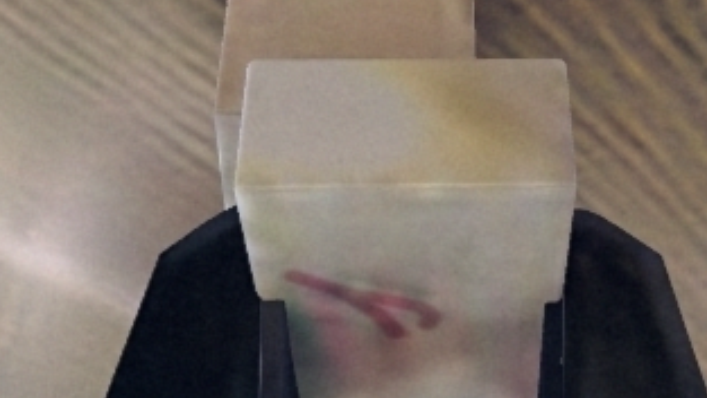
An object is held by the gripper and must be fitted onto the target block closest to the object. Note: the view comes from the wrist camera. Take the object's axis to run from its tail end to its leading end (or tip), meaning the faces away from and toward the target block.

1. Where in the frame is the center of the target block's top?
(345, 193)
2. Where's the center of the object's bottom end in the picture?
(414, 239)
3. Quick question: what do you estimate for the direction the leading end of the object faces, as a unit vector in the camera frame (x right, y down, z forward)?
[-0.04, -0.80, 0.60]
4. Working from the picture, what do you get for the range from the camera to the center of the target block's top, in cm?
15.2 cm
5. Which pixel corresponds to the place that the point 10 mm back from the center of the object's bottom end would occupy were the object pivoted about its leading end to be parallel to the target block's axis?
(413, 320)
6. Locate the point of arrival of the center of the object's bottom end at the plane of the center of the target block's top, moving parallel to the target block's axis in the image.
(414, 165)
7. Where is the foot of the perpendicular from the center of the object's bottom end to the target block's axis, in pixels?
(341, 266)
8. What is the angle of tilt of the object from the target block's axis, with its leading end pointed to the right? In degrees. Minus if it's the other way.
0
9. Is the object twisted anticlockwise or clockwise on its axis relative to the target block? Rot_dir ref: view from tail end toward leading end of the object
anticlockwise
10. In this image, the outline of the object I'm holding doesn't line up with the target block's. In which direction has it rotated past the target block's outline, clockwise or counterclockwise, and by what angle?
Counterclockwise, 4°.
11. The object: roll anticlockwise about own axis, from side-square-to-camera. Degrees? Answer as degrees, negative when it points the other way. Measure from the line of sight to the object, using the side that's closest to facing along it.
1
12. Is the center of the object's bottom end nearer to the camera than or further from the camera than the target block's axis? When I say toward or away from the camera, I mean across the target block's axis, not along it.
nearer
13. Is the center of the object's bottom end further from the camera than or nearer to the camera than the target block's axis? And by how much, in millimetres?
nearer, 5.8 mm
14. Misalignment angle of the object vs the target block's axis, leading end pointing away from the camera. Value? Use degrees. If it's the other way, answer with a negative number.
1
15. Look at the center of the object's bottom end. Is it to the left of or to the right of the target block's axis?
right
